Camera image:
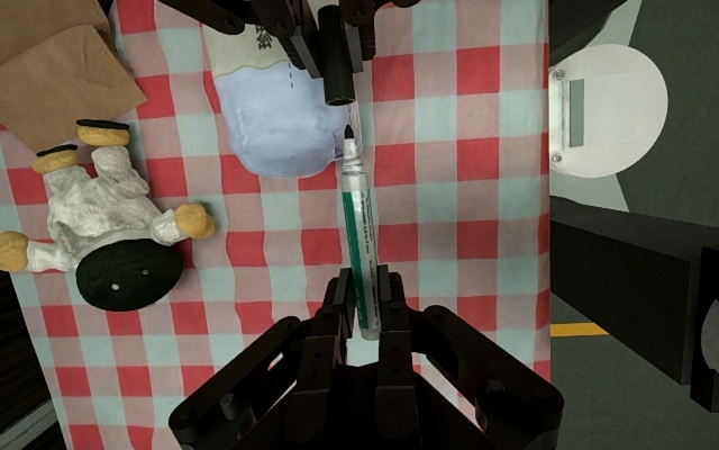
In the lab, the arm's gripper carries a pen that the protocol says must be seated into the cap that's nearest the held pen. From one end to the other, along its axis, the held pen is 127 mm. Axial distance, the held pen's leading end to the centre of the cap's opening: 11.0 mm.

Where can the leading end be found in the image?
(347, 124)

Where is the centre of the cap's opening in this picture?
(340, 102)

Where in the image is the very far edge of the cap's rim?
(341, 105)

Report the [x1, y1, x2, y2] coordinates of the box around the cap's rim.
[328, 99, 352, 105]

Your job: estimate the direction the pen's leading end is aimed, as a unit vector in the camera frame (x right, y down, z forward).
[-0.12, -0.97, -0.21]

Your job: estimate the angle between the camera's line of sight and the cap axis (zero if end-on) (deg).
78°

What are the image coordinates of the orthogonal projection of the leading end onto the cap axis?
(343, 124)

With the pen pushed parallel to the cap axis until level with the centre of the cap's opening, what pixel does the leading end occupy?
(345, 103)

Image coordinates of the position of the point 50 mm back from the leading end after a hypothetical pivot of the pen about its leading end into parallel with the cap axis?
(357, 215)

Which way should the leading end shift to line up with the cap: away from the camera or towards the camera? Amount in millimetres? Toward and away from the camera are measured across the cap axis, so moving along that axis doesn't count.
Can't tell exactly from this view: probably between 9.0 mm towards and 2.0 mm away. I'd look again from closer, or from another side.
